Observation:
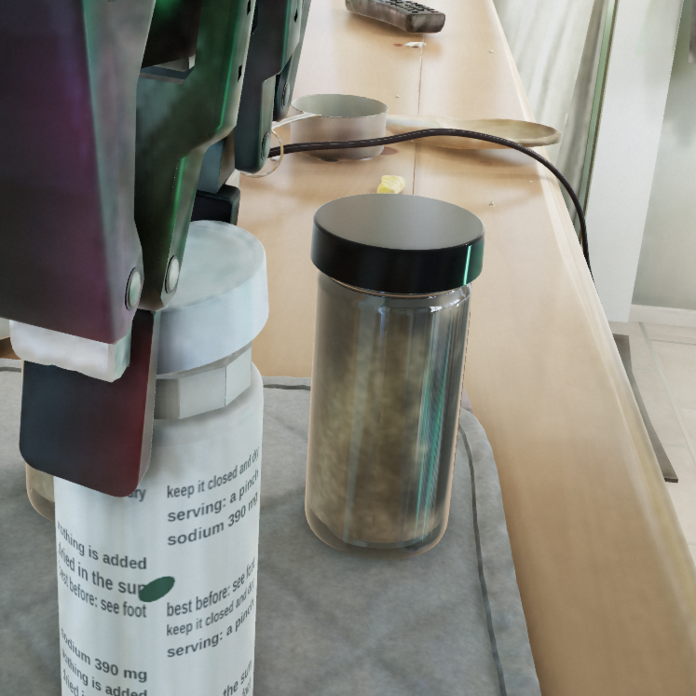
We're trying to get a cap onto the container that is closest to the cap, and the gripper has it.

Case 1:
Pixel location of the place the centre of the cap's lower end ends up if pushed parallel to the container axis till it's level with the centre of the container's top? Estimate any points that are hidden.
[155, 342]
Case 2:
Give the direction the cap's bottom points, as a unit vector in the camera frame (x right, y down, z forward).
[0.04, 0.92, 0.39]
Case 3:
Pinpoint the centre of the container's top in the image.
[158, 333]
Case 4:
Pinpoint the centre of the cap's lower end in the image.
[155, 318]
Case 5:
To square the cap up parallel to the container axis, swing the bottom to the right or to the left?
Left
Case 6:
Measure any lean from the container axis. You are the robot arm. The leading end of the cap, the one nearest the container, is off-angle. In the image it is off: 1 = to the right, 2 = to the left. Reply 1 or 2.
1
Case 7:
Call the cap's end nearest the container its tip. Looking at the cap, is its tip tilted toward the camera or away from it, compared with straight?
away
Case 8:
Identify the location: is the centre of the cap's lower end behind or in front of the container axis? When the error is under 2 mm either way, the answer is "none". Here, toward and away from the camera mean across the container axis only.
In front
